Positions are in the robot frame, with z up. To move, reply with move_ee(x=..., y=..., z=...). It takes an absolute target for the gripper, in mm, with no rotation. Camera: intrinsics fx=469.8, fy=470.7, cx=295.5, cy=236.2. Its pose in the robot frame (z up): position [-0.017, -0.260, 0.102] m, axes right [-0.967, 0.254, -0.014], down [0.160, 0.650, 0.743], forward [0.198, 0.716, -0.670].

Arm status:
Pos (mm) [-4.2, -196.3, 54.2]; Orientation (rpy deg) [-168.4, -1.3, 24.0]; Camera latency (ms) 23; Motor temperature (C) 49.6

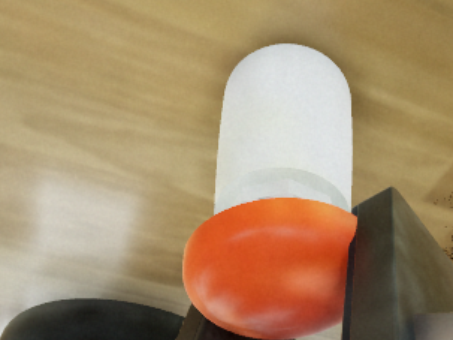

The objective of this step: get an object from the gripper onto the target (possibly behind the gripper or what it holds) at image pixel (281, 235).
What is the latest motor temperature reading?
49.6 C
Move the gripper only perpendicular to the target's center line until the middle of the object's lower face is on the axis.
move_ee(x=0.3, y=-182.4, z=54.2)
